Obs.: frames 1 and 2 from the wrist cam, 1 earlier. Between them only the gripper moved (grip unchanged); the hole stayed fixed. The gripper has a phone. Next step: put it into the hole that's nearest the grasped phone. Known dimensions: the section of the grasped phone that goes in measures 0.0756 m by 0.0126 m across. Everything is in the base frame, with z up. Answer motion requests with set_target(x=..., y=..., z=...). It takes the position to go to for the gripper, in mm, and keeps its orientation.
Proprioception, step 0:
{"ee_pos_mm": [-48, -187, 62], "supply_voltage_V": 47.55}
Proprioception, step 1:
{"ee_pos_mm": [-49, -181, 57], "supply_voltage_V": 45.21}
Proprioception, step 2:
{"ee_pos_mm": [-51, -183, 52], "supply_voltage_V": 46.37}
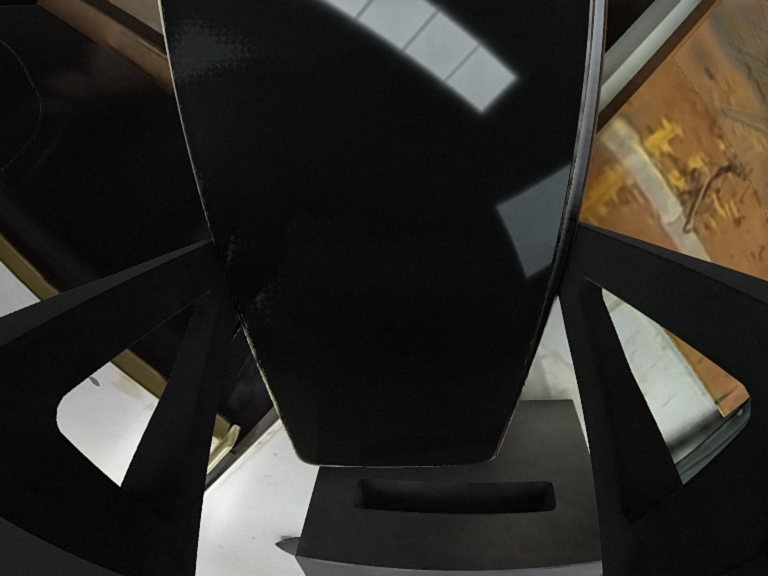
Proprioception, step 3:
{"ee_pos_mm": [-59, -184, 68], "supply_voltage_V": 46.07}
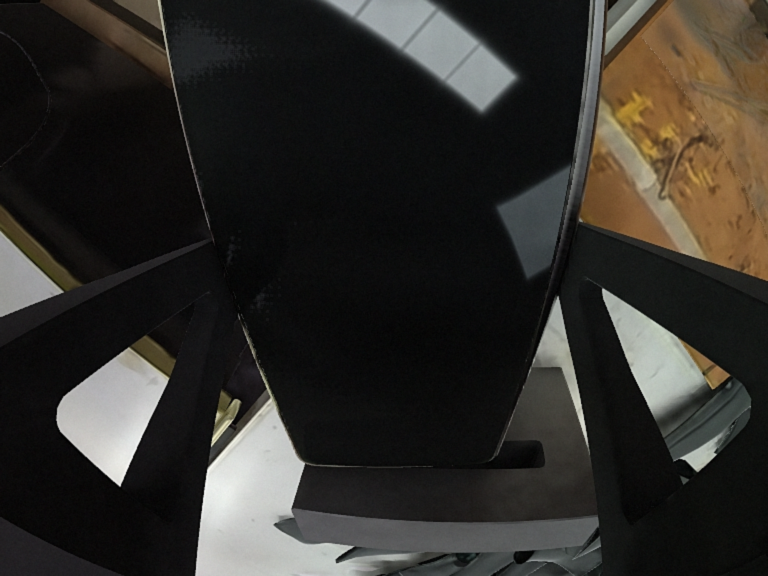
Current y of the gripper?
-184
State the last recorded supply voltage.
46.07 V
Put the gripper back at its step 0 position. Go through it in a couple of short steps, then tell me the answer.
Now at [-59, -184, 68]
Move by [11, -3, -6]
x: -59 + 11 = -48
y: -184 - 3 = -187
z: 68 - 6 = 62
Final answer: set_target(x=-48, y=-187, z=62)
